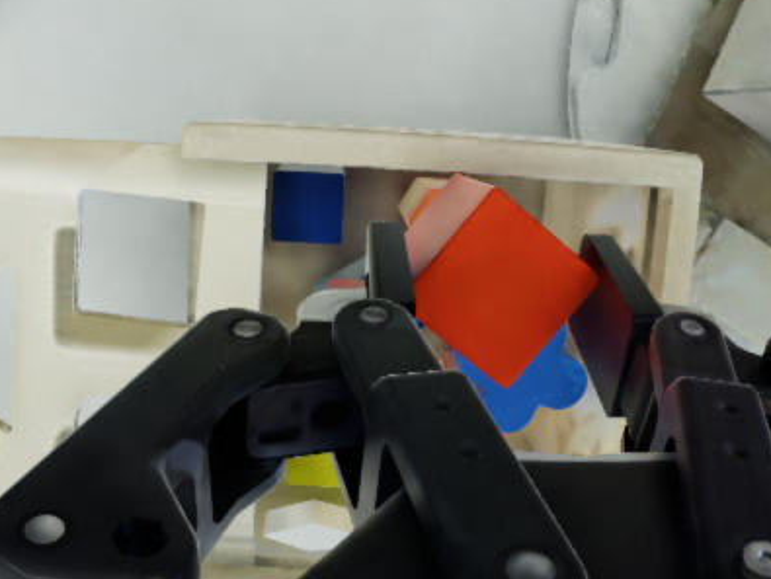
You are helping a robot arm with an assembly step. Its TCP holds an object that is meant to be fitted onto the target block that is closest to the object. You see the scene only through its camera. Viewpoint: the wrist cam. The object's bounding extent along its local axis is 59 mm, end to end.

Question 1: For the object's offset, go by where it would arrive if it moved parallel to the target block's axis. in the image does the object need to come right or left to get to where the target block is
right
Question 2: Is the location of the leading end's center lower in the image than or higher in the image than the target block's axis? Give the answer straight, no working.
higher
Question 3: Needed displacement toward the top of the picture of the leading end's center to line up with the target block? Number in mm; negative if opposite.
-4.0
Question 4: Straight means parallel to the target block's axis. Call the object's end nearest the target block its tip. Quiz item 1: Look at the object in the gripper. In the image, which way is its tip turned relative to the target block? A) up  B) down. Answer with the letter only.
B
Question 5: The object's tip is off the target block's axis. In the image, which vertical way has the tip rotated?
Down
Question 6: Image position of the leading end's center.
(462, 248)
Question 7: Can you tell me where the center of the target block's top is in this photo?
(447, 224)
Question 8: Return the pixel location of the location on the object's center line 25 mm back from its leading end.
(477, 263)
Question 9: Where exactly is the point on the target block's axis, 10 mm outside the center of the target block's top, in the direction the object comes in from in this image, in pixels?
(451, 228)
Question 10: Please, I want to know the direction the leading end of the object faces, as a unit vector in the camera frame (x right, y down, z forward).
[0.00, -0.10, 0.99]
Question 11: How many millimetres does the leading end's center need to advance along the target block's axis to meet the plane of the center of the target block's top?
Unclear from nearly end-on: probably 65 to 95 mm. A side view would settle it.
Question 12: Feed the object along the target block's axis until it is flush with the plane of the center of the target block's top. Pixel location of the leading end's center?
(429, 213)
